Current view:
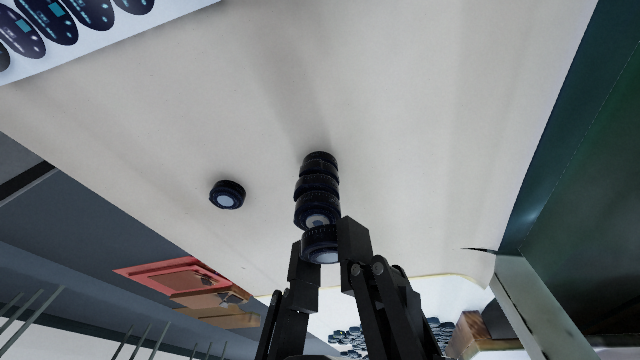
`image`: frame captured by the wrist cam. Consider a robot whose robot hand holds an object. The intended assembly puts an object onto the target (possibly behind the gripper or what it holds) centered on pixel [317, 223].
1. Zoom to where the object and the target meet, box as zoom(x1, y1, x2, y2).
zoom(280, 190, 380, 290)
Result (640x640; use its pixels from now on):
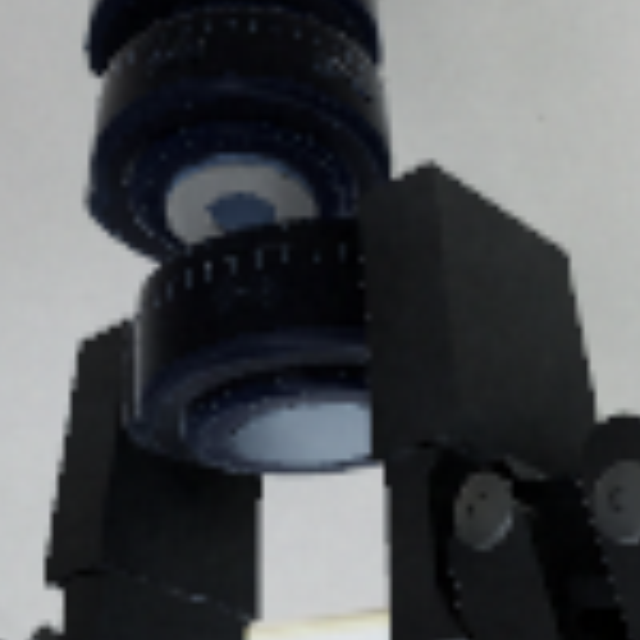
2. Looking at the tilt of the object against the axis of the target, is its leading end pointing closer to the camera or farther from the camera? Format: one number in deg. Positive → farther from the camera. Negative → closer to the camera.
-8
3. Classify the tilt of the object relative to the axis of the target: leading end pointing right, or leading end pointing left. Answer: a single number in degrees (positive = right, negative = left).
-4
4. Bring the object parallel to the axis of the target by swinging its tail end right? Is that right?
no
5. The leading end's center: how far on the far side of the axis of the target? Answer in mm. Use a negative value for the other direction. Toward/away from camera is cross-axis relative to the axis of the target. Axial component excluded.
-2.0
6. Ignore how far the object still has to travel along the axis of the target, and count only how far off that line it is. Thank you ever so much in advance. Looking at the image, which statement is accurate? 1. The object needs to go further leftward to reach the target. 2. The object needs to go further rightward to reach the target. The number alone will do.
1
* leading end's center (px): (298, 297)
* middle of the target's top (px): (240, 216)
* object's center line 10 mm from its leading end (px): (307, 413)
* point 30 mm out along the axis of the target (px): (229, 539)
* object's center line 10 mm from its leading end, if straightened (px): (298, 405)
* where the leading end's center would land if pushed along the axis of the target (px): (297, 204)
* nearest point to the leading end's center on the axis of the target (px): (237, 309)
